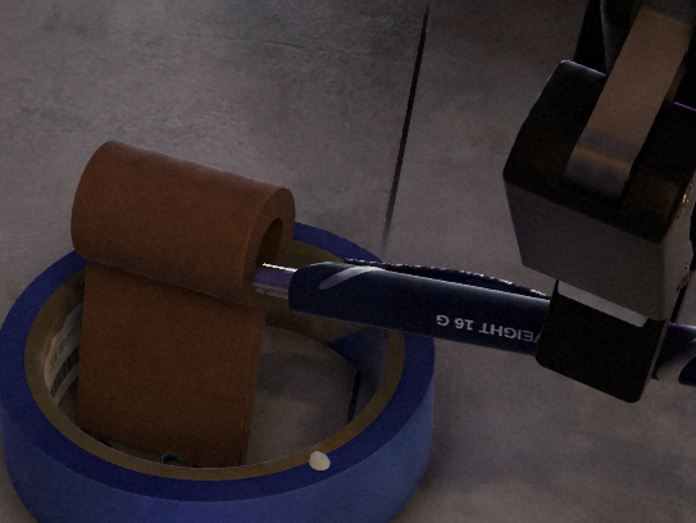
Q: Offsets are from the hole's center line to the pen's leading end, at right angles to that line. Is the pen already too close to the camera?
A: Yes
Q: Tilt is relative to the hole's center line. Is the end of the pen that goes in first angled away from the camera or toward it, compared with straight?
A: away
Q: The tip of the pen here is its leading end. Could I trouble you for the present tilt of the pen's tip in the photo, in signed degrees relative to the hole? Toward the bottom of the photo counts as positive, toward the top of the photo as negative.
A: +5°
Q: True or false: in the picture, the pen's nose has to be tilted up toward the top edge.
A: True
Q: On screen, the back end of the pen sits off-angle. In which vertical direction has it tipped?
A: Up
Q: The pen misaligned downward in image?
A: Yes
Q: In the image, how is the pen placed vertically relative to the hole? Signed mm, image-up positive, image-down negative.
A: -6.8 mm
